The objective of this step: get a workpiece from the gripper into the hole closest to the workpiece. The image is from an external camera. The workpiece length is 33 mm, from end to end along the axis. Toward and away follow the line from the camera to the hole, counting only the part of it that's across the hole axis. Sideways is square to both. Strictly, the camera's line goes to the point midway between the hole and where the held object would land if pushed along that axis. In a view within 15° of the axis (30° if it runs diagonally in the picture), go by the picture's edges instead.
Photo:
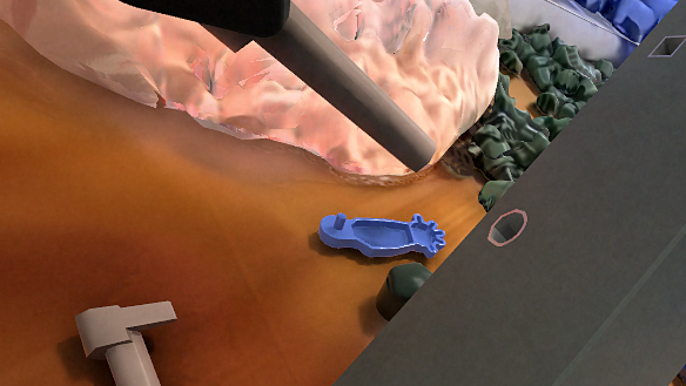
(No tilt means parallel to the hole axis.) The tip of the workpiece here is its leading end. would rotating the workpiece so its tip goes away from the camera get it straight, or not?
no

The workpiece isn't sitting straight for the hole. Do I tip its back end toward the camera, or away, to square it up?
Away

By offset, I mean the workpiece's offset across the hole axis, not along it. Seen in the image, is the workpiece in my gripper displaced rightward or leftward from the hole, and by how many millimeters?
Leftward, 2.9 mm

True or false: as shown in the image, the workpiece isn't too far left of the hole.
False

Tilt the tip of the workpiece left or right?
Left
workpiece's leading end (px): (421, 156)
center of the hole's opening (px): (507, 227)
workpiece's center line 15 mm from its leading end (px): (335, 78)
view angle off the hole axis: 57°
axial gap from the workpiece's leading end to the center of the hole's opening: 20.9 mm
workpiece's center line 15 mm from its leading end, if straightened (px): (340, 69)
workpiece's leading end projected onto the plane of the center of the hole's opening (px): (497, 237)
